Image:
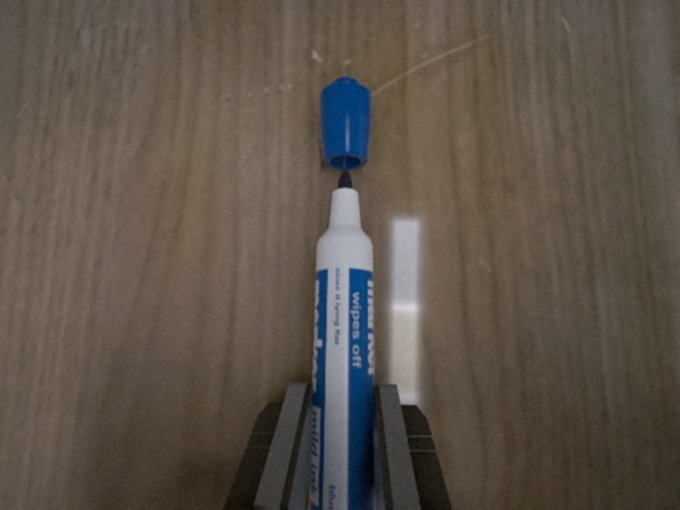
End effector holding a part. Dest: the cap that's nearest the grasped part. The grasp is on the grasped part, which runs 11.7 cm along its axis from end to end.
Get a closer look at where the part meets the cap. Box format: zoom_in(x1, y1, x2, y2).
zoom_in(250, 110, 410, 270)
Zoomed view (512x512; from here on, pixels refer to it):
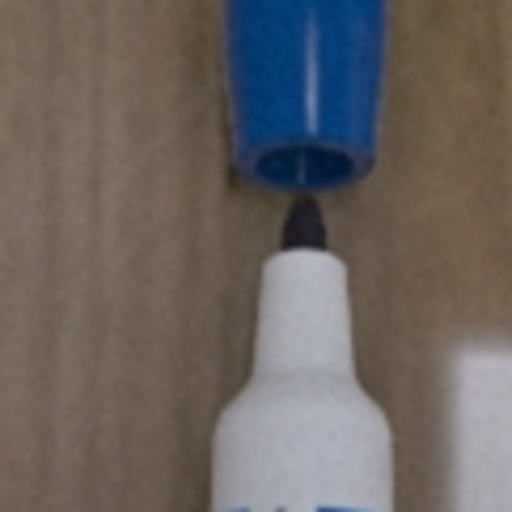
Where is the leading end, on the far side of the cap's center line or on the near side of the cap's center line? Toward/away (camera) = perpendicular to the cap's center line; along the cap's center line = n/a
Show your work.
Leading end at (299,194), cap at (304,167)
Gap along the axis ≈ 2.3 mm
Pushed straight in, it lands at (300,173)
Its miss has a component of 6.6 px to the far side
Scale that way ≈ 3.61 px/mm
Offset = 6.6 / 3.61 = 1.8 mm
=> far side
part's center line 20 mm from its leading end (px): (297,370)
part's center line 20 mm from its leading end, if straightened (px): (298,376)
